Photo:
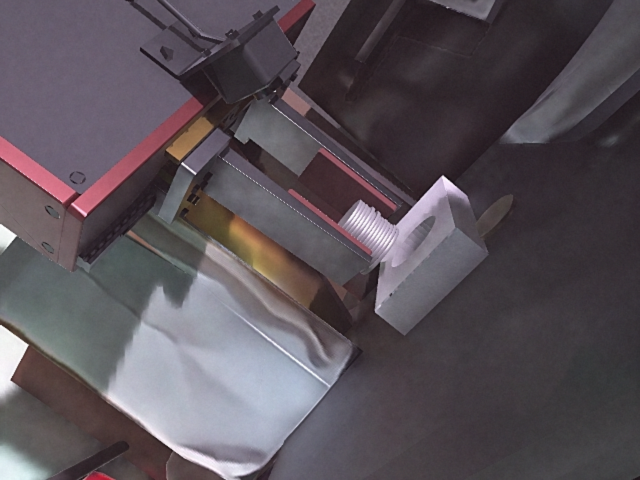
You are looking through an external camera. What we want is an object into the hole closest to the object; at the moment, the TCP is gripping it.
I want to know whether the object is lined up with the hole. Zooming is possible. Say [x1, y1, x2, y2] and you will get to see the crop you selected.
[290, 180, 460, 350]
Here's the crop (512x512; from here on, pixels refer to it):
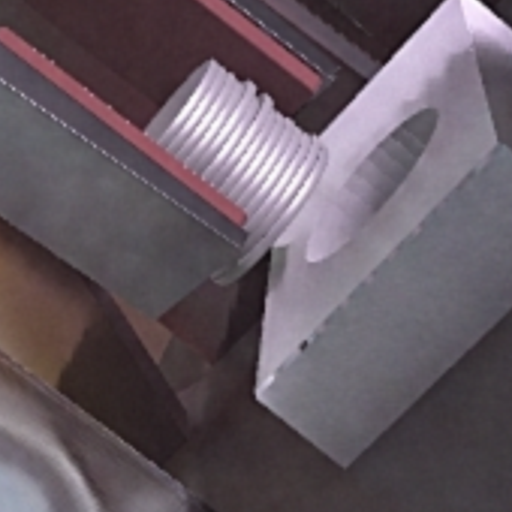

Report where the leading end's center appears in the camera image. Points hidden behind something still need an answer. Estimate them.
(273, 215)

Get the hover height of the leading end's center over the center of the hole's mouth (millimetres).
7 mm

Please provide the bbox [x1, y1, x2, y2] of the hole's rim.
[306, 106, 438, 261]

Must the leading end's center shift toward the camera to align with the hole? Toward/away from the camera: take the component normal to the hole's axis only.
yes

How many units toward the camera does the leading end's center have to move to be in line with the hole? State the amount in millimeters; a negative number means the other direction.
3

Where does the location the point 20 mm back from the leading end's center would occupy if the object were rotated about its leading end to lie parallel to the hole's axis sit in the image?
(166, 128)

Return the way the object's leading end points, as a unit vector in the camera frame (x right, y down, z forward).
[0.79, 0.61, 0.09]

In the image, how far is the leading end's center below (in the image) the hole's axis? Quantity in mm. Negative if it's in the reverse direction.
12

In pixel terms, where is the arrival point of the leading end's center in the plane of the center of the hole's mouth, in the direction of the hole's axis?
(311, 247)
